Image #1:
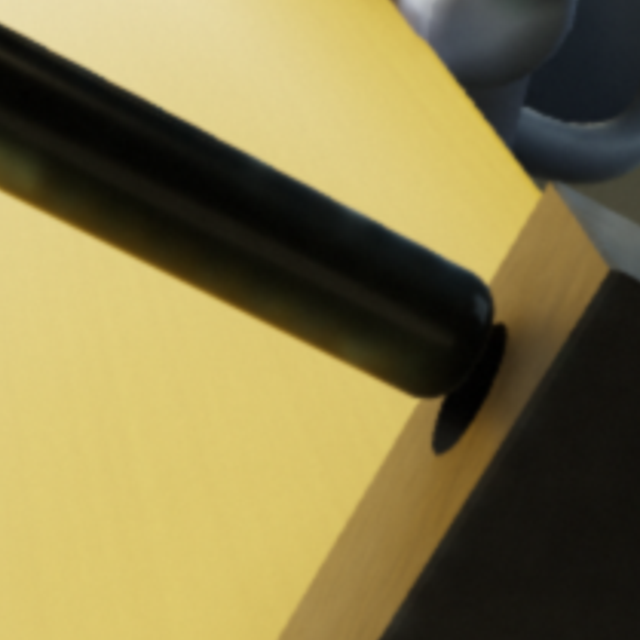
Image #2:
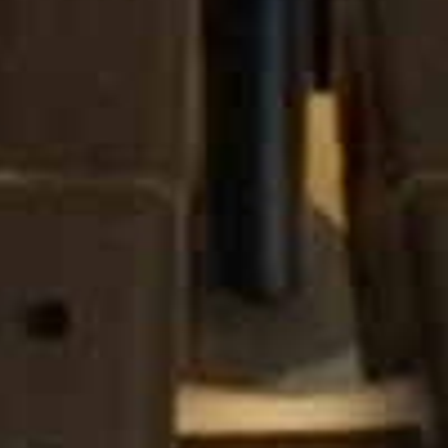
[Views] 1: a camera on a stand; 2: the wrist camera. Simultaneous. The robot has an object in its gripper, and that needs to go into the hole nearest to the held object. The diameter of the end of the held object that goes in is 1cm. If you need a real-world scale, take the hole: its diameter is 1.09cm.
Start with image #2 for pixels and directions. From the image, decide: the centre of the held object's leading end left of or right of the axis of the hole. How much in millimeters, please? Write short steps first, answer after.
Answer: Leading end at [256, 279], hole at [252, 269]
Gap along the axis ≈ 1.4 mm
Pushed straight in, it lands at [256, 289]
Its miss has a component of 4.0 px right
Scale that way ≈ 10.28 px/mm
Offset = 4.0 / 10.28 = 0.4 mm
So: Right, 0.4 mm
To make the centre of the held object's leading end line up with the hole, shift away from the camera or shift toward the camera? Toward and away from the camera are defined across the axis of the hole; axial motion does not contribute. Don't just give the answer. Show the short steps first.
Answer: Image #2: leading end at [256, 279], hole at [252, 269]
Image #1: leading end at [474, 351], hole at [468, 388]
Let g be the gap along the axis, d the offset away from image #2's camera, and s the offset to the right in image #2
s ≈ 0.4 mm
In image #2 it looks -1.0 mm out along the axis: 0.77 g + 0.64 d = -1.0
In image #1 it looks -2.6 mm across the axis (down is positive): 0.71 d - 0.7 s = -2.6
Solving: g = 1.4 mm, d = -3.3 mm
So: Away
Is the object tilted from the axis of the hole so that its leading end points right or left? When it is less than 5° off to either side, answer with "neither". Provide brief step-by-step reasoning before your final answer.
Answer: Leading end at [256, 279]
30 mm back along its center line: [253, 24]
If it were straight, that would be at [254, 23]
The difference has a component of 1.3 px left
At about 11.32 px/mm, that's 1.3 / 11.32 = 0.1 mm
Its rear end leans asin(0.1 / 30) = 0° that way
So: neither
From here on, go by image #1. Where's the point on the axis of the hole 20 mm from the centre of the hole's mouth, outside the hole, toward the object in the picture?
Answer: [225, 265]
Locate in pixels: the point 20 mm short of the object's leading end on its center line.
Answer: [225, 223]
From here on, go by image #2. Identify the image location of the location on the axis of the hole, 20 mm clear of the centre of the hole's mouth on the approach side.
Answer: [251, 107]
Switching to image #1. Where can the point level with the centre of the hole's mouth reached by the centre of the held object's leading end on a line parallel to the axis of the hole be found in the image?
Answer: [491, 359]
